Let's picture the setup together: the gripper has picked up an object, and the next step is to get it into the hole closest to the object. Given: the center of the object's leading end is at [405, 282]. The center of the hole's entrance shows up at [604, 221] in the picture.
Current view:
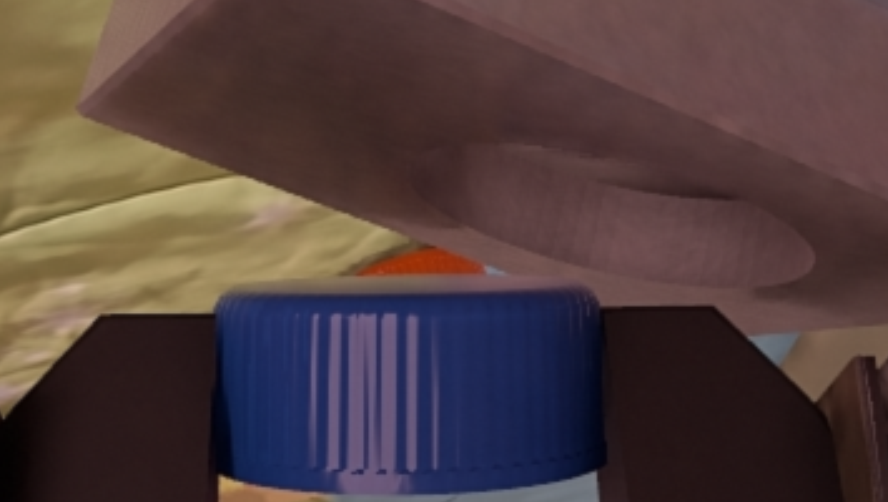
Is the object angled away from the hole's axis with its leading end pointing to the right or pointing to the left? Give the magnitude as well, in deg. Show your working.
Leading end at [405, 282]
10 mm back along its center line: [407, 406]
If it were straight, that would be at [374, 402]
The difference has a component of 32.2 px to the right
At about 12.47 px/mm, that's 32.2 / 12.47 = 2.6 mm
Its tail end leans asin(2.6 / 10) = 15° that way, so its leading end points to the left
=> left, 15°

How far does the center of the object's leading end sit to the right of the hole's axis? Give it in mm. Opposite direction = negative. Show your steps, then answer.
Leading end at [405, 282], hole at [604, 221]
Gap along the axis ≈ 9.0 mm
Pushed straight in, it lands at [432, 179]
Its miss has a component of 176.8 px to the left
Scale that way ≈ 12.11 px/mm
Offset = 176.8 / 12.11 = 14.6 mm
=> -14.6

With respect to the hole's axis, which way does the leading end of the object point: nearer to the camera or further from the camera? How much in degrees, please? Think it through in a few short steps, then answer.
If it were straight, the object would be seen about 78° from end-on
It's seen about 93° from end-on
Its tail end leans 93 - 78 = 15° further from the camera, so its leading end points nearer to the camera
=> nearer, 15°
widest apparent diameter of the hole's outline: 416 px
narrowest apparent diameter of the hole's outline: 113 px
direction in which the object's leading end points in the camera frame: [-0.02, -1.00, 0.08]
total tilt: 21°
